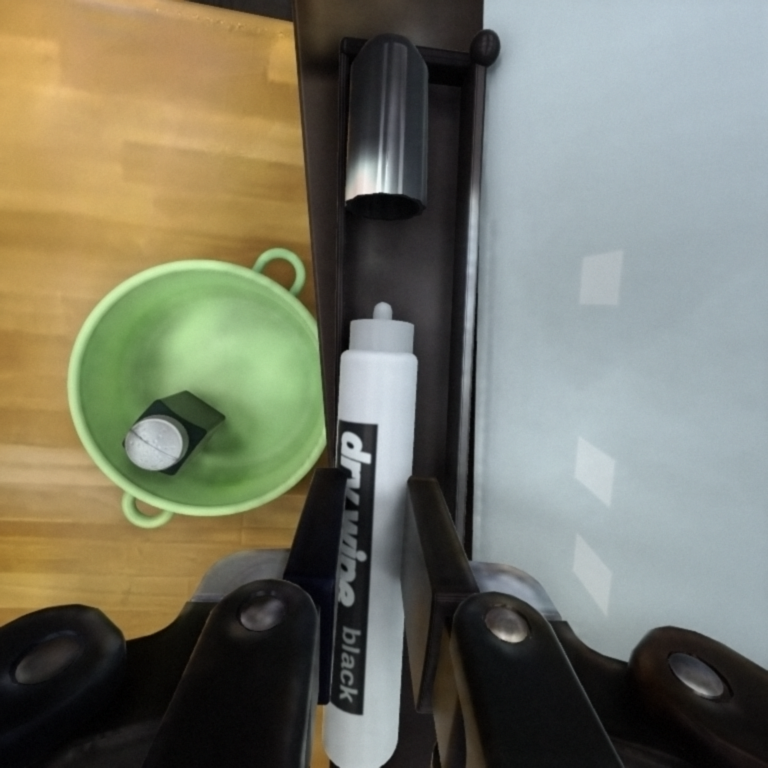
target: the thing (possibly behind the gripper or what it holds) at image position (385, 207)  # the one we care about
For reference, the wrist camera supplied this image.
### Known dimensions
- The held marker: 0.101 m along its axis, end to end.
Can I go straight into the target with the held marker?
Not yet. Swing the held marker's back end 5° away from the camera, pivoting on its leading end. Shift the held marker 2 mm away from the camera. Then slide it straight in.
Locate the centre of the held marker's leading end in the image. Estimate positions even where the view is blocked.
(383, 302)
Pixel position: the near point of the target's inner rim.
(385, 194)
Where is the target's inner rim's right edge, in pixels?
(420, 209)
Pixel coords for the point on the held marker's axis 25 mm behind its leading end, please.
(377, 411)
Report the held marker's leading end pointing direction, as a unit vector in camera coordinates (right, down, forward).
[0.05, -1.00, -0.01]
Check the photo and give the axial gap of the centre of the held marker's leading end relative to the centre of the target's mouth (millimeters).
21
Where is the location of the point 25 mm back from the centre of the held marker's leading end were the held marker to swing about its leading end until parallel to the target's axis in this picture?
(380, 410)
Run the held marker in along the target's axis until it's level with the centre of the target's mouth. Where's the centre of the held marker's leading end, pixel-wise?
(386, 205)
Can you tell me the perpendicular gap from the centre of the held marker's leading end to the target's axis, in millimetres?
2
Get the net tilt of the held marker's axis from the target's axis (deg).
5
